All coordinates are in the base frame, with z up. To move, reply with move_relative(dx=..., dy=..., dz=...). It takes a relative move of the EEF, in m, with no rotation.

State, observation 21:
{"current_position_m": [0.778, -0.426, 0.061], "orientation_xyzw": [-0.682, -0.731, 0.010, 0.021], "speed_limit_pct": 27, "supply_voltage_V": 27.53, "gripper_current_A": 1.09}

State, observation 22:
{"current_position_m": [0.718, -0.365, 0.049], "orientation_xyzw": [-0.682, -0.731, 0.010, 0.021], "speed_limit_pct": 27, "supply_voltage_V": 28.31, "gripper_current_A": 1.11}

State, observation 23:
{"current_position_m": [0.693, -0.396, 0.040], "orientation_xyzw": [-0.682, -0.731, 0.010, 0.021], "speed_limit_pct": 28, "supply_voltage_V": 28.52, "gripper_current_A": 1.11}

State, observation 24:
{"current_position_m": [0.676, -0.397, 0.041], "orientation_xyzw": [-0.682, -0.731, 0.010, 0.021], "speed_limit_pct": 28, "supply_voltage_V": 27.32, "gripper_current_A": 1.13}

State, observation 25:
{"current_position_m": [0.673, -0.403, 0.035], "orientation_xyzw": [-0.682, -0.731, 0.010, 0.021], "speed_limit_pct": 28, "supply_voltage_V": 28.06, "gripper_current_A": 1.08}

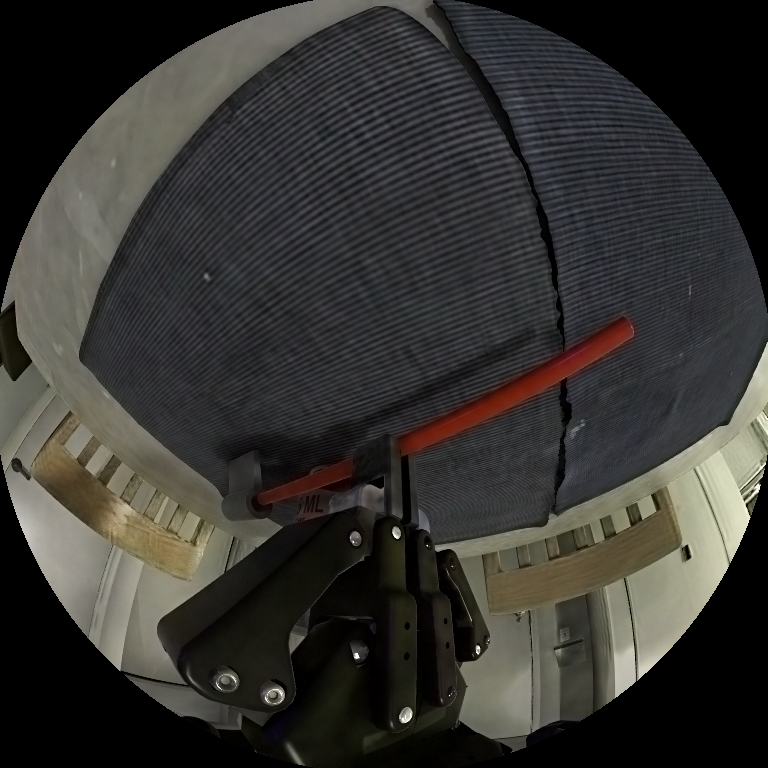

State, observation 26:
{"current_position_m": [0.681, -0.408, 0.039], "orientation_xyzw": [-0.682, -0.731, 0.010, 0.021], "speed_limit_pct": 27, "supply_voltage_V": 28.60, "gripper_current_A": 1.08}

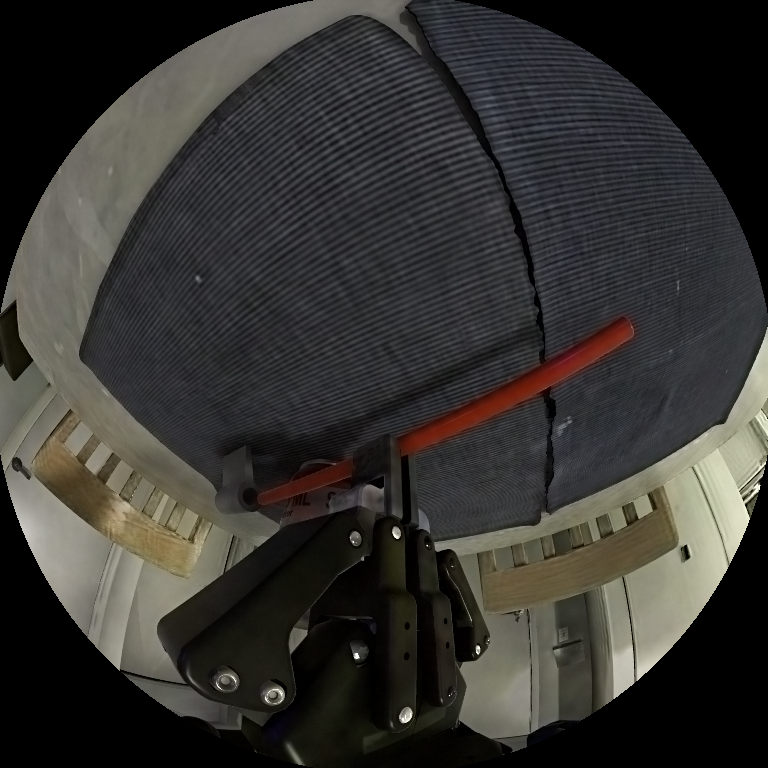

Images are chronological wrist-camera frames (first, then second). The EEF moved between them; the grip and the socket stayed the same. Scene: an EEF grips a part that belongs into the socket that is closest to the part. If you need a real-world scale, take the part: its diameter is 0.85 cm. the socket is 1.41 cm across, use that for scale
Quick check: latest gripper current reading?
1.08 A
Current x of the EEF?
0.681
